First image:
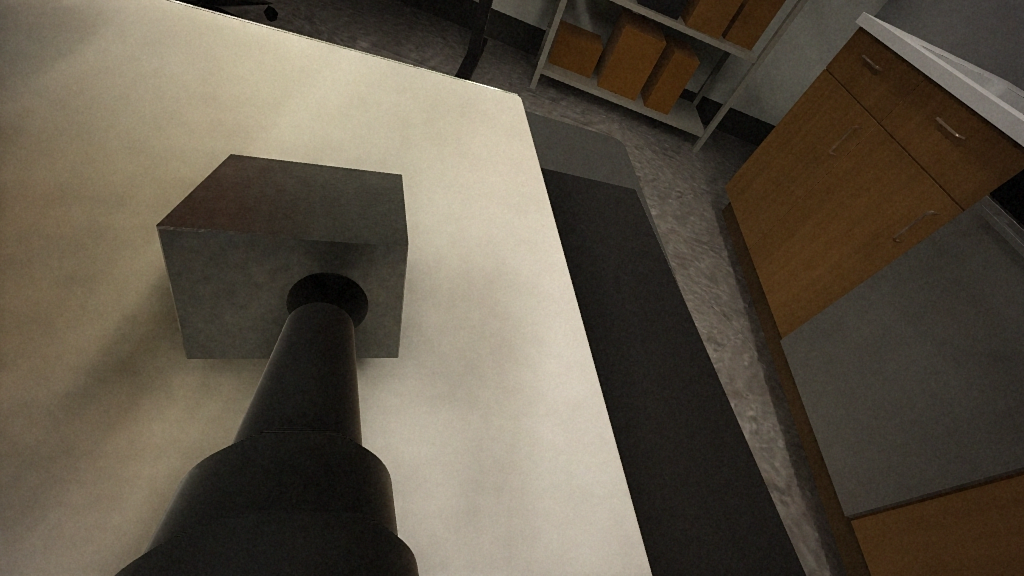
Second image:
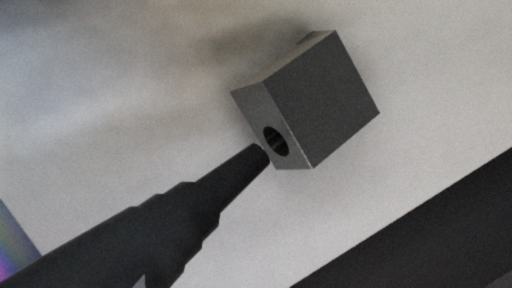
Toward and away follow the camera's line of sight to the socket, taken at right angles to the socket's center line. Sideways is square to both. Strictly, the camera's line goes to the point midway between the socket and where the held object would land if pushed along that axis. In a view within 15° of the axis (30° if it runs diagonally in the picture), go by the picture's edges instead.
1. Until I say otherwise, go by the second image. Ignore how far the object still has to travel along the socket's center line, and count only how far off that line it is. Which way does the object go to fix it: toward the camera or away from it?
Away from the camera, 2 mm.

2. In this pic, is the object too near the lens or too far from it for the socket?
Too near

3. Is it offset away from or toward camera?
Toward
